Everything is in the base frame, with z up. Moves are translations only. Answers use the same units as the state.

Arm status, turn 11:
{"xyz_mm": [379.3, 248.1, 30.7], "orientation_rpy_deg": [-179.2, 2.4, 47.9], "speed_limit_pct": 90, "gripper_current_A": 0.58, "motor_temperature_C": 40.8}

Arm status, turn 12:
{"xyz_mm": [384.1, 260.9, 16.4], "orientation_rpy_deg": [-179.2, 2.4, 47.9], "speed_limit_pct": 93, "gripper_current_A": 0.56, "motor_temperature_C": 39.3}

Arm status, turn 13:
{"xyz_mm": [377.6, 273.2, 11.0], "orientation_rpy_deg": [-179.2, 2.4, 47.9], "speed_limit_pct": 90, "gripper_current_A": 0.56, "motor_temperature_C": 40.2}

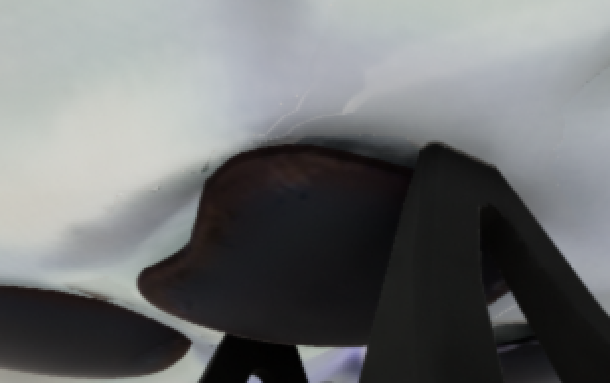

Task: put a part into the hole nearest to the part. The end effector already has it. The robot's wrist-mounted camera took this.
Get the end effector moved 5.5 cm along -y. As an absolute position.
[377.6, 218.2, 11.0]
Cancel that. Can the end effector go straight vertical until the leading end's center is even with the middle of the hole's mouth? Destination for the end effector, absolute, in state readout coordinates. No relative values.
[377.6, 273.2, 7.1]
